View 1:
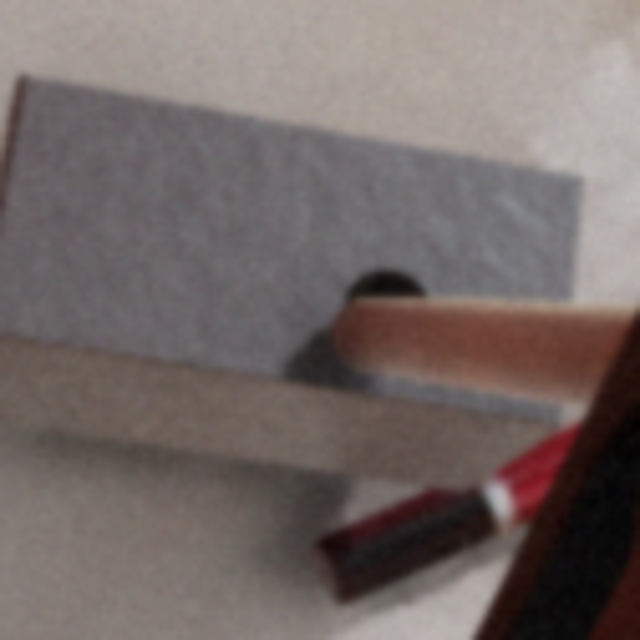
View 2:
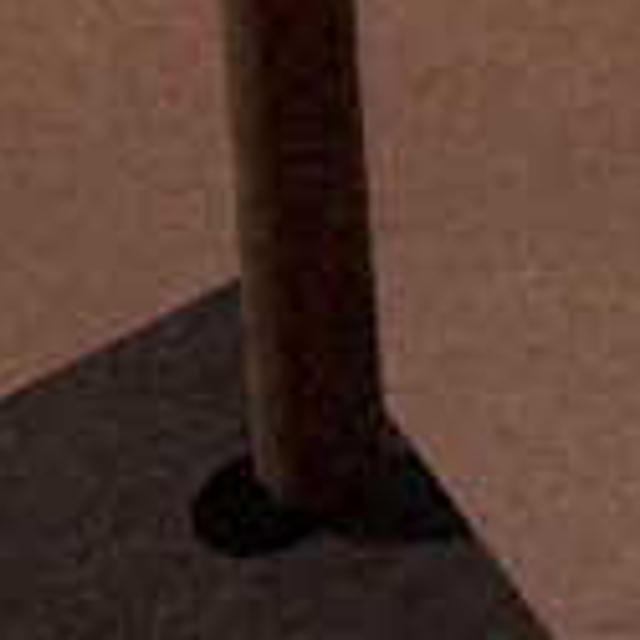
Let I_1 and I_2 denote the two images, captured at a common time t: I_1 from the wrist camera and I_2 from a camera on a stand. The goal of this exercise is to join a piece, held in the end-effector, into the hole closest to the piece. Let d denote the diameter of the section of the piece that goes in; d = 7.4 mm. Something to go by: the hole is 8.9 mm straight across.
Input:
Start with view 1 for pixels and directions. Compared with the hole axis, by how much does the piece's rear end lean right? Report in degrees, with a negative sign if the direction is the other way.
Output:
1
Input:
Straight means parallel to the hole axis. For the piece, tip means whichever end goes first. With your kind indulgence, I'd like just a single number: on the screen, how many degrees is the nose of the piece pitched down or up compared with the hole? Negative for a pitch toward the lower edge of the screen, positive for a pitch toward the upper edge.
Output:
+14°
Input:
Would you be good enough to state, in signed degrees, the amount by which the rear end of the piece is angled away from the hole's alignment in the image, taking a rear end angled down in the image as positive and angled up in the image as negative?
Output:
+14°
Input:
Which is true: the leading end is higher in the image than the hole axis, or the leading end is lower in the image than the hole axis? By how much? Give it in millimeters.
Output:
lower, 2.6 mm
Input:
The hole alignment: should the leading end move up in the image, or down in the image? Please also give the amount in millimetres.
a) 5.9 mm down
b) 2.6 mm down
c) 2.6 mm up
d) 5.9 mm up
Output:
c
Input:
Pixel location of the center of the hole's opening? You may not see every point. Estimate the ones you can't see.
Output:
(387, 312)
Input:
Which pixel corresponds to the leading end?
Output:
(365, 334)
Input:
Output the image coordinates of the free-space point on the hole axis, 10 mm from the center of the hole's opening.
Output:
(411, 288)
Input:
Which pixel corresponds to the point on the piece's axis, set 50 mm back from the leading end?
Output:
(502, 347)
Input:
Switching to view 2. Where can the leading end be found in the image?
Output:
(323, 483)
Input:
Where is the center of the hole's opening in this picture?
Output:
(267, 501)
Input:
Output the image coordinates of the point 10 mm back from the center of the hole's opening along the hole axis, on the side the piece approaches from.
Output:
(217, 370)
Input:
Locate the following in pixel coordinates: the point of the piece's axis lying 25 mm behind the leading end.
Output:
(293, 100)
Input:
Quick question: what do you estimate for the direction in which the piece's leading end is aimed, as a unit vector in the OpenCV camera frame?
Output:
[0.07, 0.84, 0.54]
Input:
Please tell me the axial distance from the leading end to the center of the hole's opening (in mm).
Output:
1.2 mm
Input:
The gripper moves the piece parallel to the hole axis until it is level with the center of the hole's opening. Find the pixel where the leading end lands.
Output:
(329, 499)
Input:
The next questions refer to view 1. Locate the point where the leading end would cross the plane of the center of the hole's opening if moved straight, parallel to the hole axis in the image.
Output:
(362, 336)
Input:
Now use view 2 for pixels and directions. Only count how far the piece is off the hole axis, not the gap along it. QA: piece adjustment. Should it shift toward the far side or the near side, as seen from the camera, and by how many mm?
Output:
Far side, 1.7 mm
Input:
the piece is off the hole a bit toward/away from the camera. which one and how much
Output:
toward, 1.7 mm
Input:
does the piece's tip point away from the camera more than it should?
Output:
no
